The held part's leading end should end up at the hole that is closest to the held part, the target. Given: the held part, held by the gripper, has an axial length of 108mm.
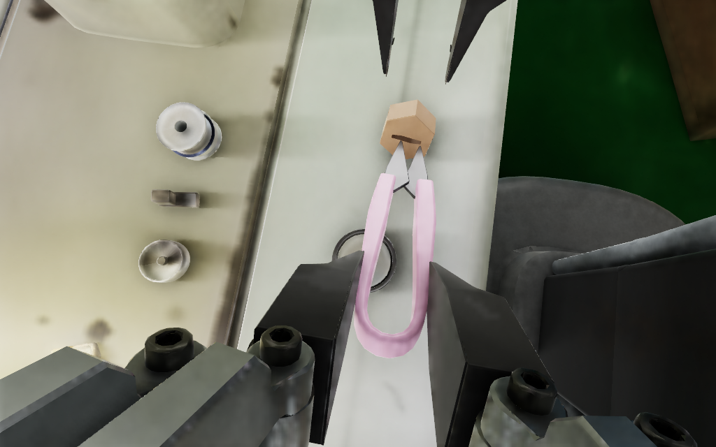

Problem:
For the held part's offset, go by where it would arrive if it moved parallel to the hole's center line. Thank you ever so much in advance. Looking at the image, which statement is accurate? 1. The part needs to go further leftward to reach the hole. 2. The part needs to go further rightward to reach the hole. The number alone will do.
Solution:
1
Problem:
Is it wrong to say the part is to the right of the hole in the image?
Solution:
No
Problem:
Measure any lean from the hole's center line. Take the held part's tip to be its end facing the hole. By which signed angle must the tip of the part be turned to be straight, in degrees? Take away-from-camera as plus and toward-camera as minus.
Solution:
-6.8°
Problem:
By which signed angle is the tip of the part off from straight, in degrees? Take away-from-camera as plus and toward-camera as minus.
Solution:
+6.8°
